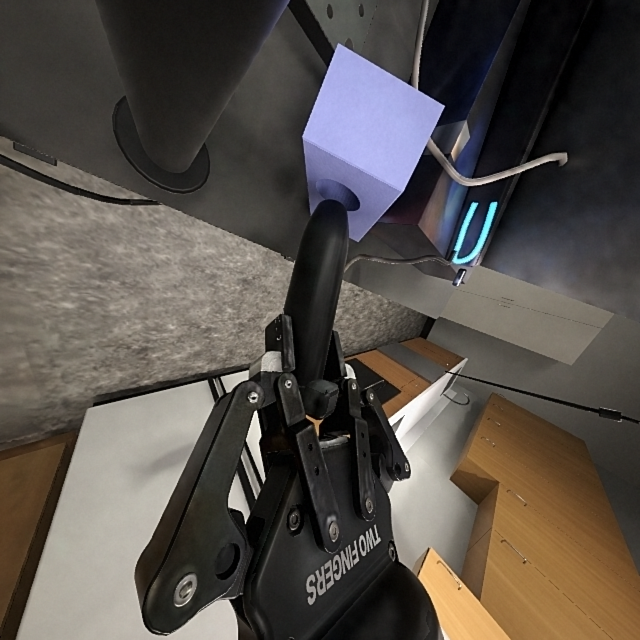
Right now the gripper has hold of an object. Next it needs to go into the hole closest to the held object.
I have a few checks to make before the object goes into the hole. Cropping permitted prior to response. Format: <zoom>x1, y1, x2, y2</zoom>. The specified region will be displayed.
<zoom>160, 130, 420, 390</zoom>
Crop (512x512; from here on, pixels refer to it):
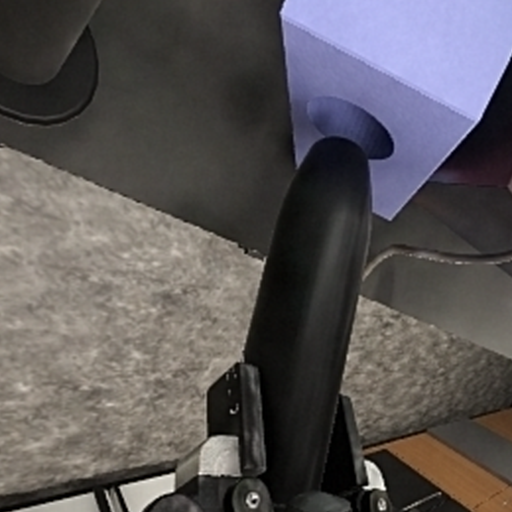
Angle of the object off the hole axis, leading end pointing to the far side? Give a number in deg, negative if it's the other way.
+19
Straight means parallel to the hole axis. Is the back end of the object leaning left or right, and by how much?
Right, 10°
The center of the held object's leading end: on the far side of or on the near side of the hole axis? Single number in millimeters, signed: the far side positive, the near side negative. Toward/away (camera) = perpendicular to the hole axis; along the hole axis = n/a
+5
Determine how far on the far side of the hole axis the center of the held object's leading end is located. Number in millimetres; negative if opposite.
+5
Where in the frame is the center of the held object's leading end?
(339, 157)
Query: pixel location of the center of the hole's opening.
(350, 131)
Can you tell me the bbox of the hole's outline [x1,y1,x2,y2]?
[307, 95, 394, 160]
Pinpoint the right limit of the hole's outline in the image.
(392, 154)
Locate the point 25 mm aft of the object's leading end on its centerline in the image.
(327, 212)
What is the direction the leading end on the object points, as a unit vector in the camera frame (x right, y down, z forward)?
[0.21, -0.97, 0.13]
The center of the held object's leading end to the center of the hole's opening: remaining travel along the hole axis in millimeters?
9 mm
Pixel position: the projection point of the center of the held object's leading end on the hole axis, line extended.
(341, 152)
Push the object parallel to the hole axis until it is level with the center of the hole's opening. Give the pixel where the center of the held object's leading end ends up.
(348, 136)
